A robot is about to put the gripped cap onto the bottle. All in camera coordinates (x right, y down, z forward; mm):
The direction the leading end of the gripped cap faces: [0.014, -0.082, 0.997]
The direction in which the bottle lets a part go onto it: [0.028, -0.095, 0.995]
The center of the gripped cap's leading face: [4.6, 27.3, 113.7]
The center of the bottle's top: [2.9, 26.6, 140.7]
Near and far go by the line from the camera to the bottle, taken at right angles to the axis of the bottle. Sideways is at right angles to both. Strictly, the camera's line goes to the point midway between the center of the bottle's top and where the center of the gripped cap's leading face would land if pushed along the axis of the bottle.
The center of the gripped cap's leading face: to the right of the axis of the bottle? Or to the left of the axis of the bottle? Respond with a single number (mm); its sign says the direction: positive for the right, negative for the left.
2.4
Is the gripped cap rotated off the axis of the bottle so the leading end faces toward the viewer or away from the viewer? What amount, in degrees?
1° away
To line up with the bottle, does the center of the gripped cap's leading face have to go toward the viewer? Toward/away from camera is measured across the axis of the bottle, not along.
no
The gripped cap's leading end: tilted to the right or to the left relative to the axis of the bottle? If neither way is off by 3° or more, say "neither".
neither
